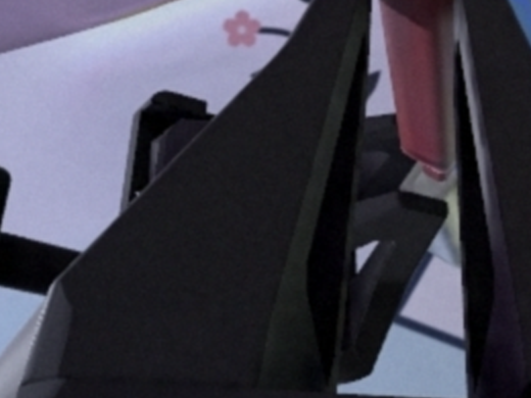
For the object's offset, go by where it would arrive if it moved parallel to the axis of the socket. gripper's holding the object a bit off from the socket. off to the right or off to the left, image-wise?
to the right

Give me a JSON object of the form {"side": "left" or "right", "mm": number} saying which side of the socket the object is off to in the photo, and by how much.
{"side": "right", "mm": 3.4}

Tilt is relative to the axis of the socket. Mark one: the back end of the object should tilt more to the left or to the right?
left

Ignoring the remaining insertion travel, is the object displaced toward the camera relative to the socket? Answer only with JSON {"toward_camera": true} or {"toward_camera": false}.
{"toward_camera": true}

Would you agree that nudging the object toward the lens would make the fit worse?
Yes

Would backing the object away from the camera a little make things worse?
No
